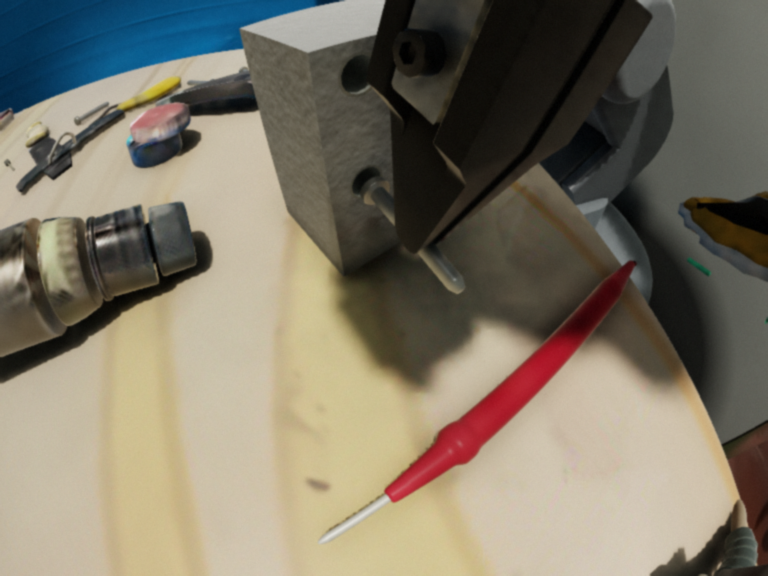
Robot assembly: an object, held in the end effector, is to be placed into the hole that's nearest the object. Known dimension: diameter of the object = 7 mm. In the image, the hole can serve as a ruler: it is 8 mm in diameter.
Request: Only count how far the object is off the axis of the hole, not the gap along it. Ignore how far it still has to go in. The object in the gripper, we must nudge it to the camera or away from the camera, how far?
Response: Away from the camera, 0.7 mm.
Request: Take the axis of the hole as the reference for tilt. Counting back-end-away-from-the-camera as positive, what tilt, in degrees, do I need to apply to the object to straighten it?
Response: -3 degrees
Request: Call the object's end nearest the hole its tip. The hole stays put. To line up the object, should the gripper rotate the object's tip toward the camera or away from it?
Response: Rotate the tip 3° away from the camera.
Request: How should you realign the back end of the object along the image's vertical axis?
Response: Tilt it up
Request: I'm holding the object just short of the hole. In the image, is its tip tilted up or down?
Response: Up
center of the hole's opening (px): [366, 182]
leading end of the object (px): [370, 185]
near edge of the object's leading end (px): [363, 179]
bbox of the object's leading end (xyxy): [357, 173, 382, 197]
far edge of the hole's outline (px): [374, 189]
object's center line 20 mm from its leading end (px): [424, 246]
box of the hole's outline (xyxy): [352, 167, 380, 196]
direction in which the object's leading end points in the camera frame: [-0.56, -0.75, 0.36]
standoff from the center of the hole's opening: 2.2 mm
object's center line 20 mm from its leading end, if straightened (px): [430, 236]
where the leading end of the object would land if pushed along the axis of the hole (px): [364, 180]
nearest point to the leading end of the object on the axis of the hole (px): [372, 186]
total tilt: 7°
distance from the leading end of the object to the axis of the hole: 0.7 mm
